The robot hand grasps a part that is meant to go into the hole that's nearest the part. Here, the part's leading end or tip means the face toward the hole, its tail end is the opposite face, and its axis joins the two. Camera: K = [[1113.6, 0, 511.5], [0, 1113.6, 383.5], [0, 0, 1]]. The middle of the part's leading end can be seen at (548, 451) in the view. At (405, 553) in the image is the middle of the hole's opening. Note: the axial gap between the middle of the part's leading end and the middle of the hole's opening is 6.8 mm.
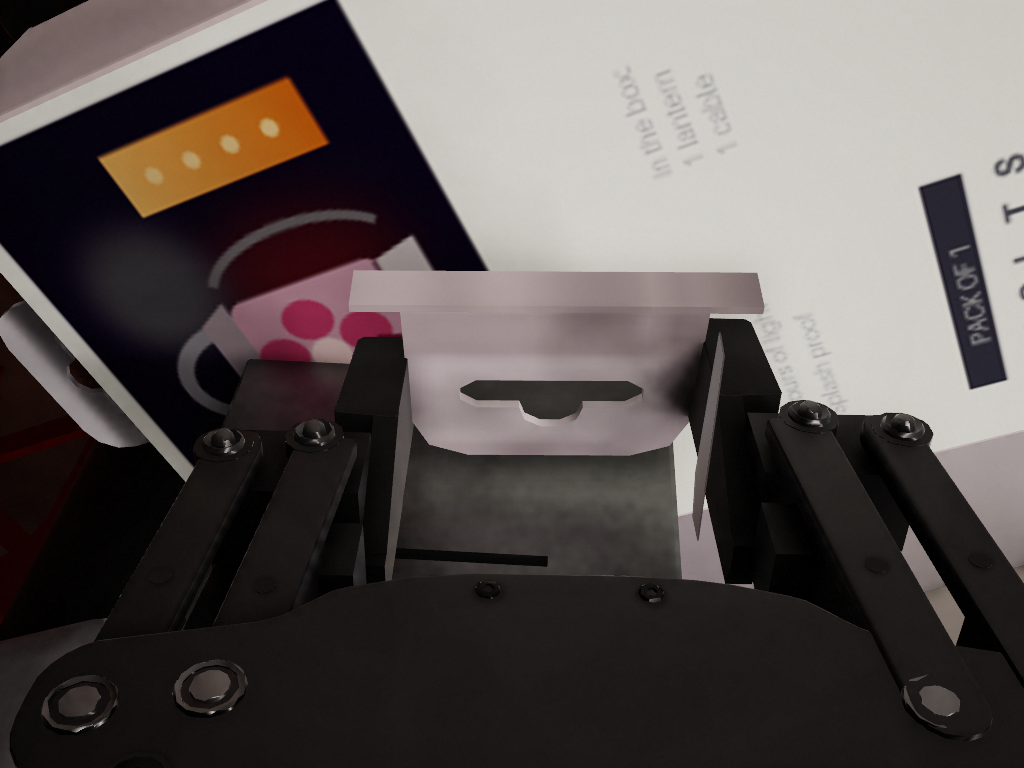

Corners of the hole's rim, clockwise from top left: (267, 540), (547, 556), (547, 566), (264, 551)
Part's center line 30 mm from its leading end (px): (555, 306)
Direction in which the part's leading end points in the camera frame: [0.00, 0.67, 0.74]
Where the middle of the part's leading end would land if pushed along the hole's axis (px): (547, 483)
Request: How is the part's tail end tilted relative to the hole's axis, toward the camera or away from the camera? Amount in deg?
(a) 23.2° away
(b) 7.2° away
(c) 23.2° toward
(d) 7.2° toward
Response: d
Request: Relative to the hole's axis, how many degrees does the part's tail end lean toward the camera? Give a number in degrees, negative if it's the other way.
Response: +7.2
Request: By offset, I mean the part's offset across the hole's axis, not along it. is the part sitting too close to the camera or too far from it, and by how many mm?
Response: too far from the camera, 13 mm
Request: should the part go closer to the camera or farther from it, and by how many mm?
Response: closer to the camera, 13 mm
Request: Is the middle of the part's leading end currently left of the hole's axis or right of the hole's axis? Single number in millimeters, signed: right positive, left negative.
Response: +21
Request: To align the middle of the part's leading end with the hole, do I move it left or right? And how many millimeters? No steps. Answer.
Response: Left, 21 mm
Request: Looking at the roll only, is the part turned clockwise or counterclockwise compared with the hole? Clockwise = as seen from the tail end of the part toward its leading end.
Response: Counterclockwise
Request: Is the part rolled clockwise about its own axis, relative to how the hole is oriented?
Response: No
